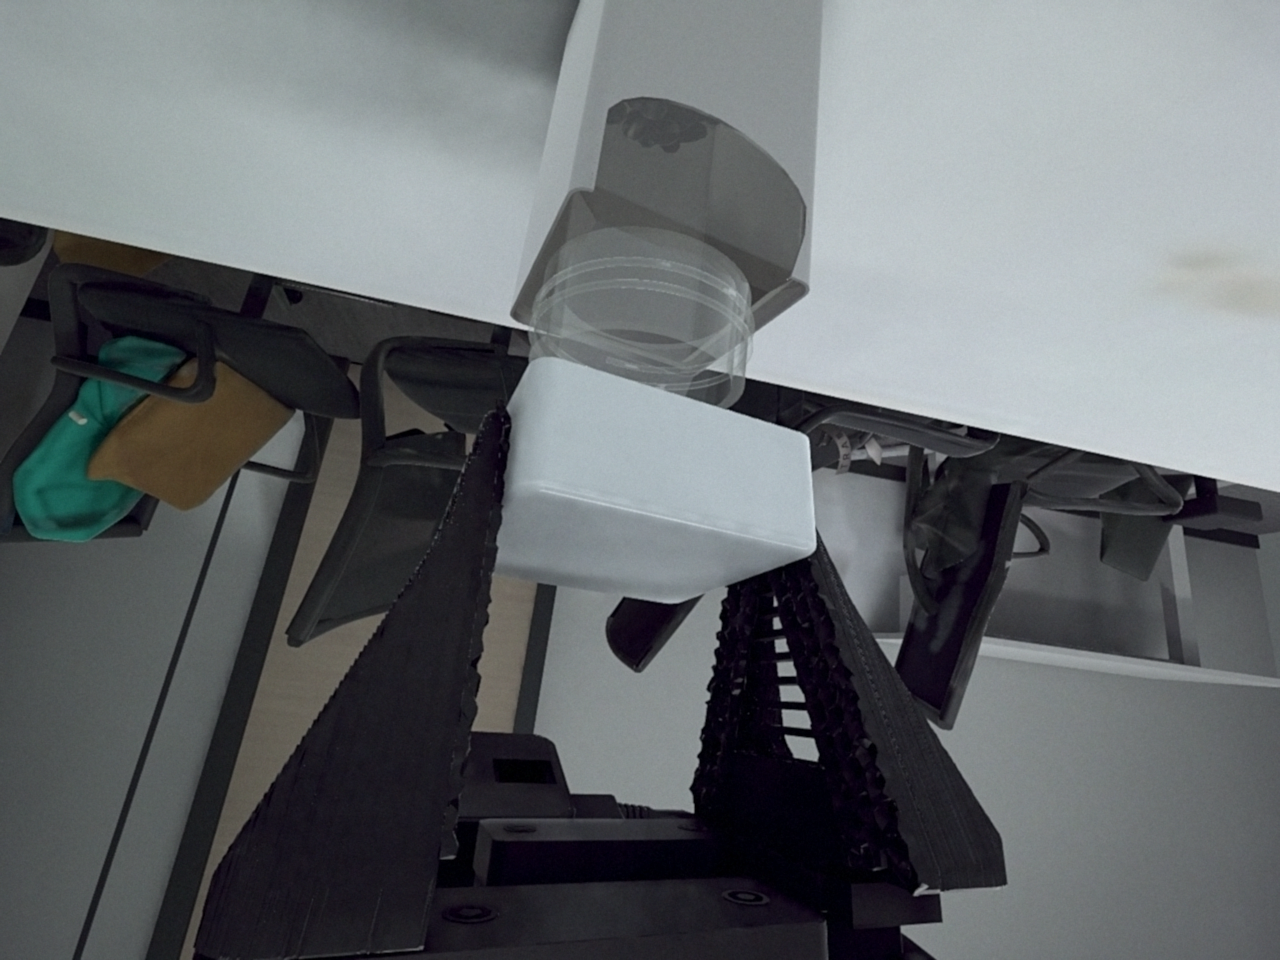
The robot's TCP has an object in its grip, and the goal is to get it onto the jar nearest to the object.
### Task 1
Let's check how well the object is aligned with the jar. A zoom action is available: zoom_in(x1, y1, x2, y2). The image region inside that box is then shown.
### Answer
zoom_in(390, 160, 940, 710)
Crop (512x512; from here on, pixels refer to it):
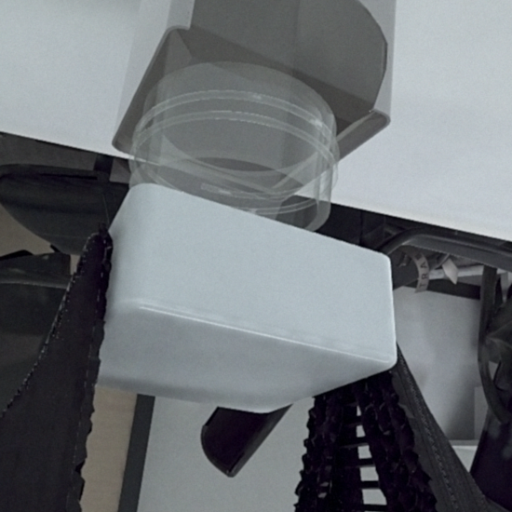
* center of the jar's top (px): x=229, y=204
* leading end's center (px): x=219, y=278
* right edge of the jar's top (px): x=327, y=218
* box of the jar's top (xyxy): [129, 150, 329, 243]
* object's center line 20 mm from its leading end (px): x=214, y=356
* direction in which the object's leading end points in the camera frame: [0.05, -0.91, 0.41]
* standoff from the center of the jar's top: 21.3 mm
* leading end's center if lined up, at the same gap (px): x=218, y=281
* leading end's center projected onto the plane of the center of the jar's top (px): x=230, y=199
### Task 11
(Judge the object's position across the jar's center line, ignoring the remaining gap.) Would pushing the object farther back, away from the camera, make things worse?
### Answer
No
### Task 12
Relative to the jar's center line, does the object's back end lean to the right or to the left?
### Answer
right
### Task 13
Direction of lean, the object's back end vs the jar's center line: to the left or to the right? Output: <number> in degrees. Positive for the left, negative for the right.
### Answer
-3
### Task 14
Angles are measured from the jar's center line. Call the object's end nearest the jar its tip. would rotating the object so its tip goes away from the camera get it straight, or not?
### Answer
no
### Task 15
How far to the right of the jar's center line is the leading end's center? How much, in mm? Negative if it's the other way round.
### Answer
0.2
